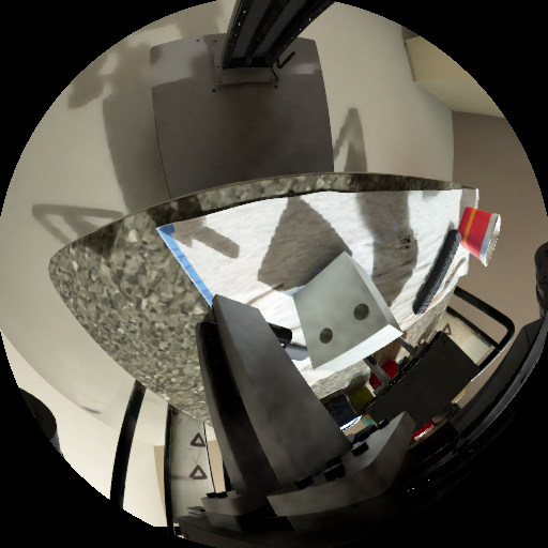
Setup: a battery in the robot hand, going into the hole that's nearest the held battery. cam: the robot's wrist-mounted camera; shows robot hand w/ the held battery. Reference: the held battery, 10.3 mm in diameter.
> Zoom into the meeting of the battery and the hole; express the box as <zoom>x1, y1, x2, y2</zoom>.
<zoom>260, 290, 370, 400</zoom>
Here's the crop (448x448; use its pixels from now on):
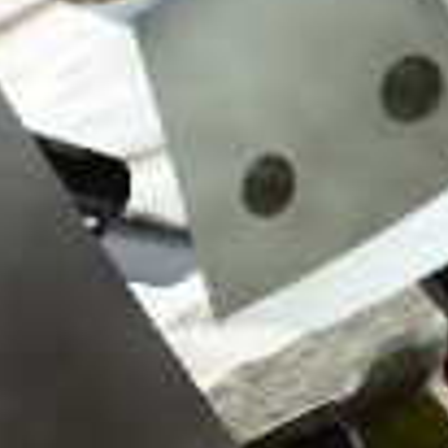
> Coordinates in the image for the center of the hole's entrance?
(267, 185)
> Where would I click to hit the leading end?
(111, 190)
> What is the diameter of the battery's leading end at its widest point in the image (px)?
67 px
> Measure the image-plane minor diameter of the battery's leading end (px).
46 px
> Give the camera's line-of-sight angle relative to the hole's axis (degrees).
37 deg
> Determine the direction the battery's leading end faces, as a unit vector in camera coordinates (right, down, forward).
[0.75, 0.40, 0.53]
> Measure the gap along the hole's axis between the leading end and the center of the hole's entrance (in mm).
31.3 mm
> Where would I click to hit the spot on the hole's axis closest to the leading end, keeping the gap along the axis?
(145, 149)
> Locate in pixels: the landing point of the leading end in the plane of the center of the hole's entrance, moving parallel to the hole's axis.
(236, 220)
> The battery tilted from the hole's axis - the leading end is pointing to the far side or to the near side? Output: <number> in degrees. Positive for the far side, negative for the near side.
0
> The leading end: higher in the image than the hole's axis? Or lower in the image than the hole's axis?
lower
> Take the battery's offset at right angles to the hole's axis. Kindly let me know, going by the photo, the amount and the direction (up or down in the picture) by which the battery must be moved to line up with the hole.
Up, 7.4 mm
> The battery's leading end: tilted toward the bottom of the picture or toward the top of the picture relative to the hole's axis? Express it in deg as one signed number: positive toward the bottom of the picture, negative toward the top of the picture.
+1
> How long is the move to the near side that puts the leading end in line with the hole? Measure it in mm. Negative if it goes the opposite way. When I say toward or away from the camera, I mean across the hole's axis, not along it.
+4.5
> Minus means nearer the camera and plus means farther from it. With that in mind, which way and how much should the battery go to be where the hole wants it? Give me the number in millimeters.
-4.5 mm
